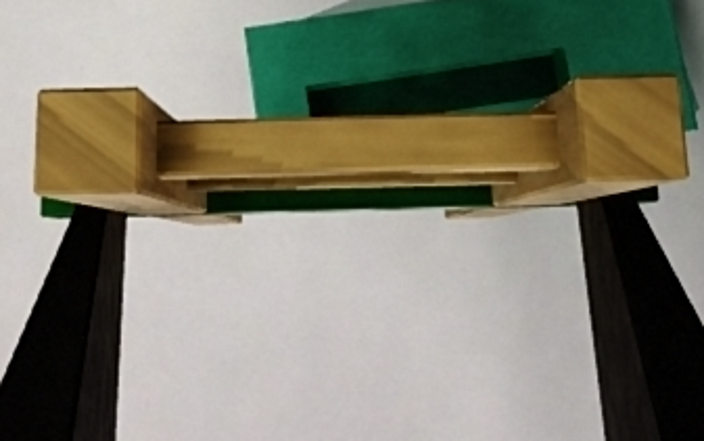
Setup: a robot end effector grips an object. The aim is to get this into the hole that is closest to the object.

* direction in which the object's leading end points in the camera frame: [0.01, 0.25, 0.97]
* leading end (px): [342, 196]

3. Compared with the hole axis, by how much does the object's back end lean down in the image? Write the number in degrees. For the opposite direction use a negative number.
-2.7

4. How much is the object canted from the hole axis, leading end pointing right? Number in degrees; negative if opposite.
-0.3

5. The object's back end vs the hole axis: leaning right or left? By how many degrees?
0.3° right

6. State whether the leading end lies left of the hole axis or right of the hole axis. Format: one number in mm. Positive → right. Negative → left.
-16

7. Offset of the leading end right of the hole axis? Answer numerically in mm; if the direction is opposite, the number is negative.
-16

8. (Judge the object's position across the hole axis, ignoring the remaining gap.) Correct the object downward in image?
No

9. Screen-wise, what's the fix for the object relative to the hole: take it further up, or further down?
Take it further up on the screen.
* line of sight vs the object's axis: 2.7°
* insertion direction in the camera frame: [0.01, 0.20, 0.98]
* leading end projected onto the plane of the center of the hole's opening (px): [341, 196]
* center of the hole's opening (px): [438, 89]

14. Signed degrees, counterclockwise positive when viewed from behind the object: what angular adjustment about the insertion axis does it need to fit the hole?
+7.1
